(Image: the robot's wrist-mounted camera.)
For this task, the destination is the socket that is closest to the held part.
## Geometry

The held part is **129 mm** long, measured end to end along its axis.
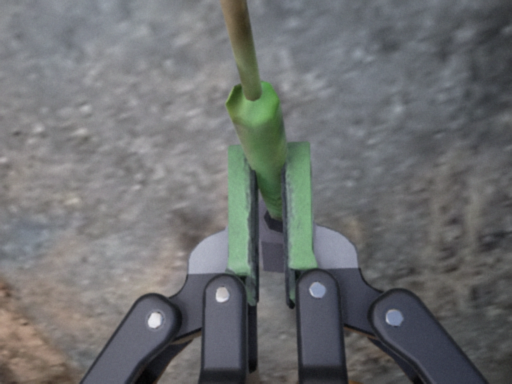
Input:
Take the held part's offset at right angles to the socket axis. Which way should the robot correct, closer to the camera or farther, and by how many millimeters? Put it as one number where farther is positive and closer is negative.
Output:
-3.2 mm
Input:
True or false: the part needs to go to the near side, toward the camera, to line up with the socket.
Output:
True
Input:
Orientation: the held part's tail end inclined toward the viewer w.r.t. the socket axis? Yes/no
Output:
yes
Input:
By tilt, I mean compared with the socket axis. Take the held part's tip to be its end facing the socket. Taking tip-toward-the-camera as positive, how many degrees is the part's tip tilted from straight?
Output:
-13 degrees
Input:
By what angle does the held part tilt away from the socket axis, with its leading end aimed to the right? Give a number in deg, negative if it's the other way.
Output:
4
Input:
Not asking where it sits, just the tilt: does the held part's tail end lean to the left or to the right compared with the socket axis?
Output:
left
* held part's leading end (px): (281, 207)
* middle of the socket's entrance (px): (281, 217)
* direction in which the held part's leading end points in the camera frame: [0.13, 0.30, 0.94]
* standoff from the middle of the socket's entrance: 2.5 mm
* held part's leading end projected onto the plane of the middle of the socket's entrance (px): (281, 210)
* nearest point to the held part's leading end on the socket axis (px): (281, 214)
